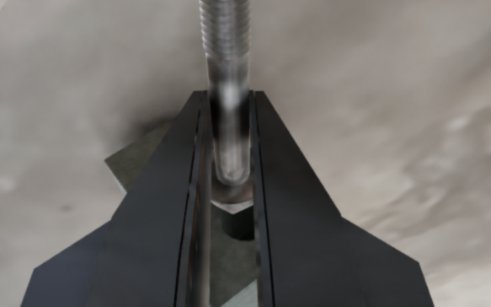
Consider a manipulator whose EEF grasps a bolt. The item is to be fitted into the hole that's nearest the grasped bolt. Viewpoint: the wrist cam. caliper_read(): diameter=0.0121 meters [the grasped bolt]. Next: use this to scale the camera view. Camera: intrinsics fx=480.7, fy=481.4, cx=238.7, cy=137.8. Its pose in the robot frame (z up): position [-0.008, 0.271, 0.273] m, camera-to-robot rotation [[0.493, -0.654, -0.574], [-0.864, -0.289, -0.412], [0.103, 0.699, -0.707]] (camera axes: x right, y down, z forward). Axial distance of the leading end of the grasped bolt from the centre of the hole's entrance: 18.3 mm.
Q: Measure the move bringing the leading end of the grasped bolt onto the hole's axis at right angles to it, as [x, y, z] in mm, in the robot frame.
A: [0.4, -0.5, -8.7]
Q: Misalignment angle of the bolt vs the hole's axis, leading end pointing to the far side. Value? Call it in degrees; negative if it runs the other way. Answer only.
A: 5
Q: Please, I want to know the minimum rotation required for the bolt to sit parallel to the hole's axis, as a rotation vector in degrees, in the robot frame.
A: [-2, 3, 10]
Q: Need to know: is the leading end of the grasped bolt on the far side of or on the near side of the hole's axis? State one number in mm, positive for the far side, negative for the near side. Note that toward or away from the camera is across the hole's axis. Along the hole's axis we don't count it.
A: -8.5
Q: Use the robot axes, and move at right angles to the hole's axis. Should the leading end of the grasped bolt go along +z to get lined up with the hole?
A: No
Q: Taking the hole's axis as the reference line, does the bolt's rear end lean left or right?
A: Right
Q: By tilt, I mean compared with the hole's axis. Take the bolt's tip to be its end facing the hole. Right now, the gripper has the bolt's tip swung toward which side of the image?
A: Left
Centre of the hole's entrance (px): [249, 212]
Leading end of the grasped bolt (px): [233, 192]
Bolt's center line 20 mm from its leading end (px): [231, 107]
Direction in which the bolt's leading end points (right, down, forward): [0.01, 0.67, 0.75]
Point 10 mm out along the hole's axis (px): [240, 182]
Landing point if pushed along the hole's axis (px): [251, 249]
